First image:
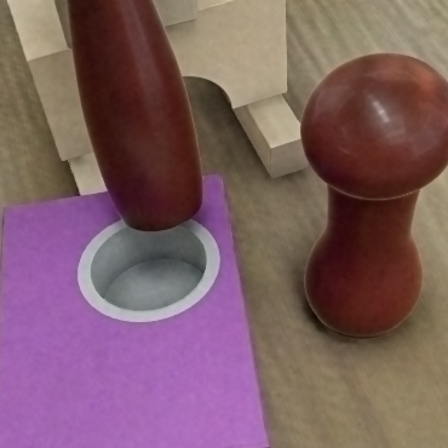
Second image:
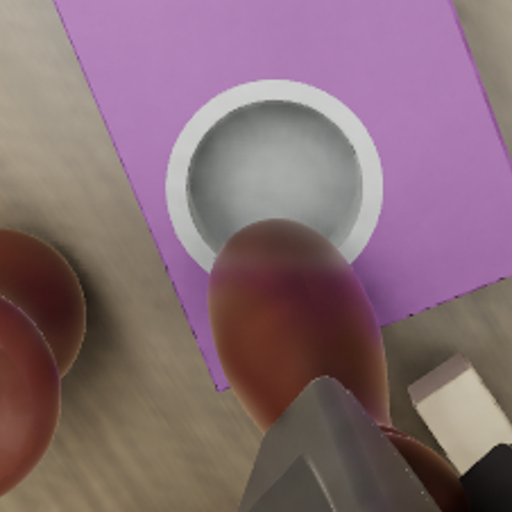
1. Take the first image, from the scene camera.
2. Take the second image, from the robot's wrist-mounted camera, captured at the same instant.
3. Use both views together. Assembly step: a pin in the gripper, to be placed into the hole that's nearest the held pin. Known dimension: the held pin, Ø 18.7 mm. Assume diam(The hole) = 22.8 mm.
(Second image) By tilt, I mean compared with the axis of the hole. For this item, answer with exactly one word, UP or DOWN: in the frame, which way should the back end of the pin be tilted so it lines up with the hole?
UP
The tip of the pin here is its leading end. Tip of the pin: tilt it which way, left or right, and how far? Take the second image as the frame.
7° to the right
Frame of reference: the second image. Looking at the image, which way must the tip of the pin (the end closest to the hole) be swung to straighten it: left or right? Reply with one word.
right
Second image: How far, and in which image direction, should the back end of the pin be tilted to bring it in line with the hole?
7° to the left
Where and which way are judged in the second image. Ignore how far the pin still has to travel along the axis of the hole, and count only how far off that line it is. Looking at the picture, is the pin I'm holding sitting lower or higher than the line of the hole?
lower
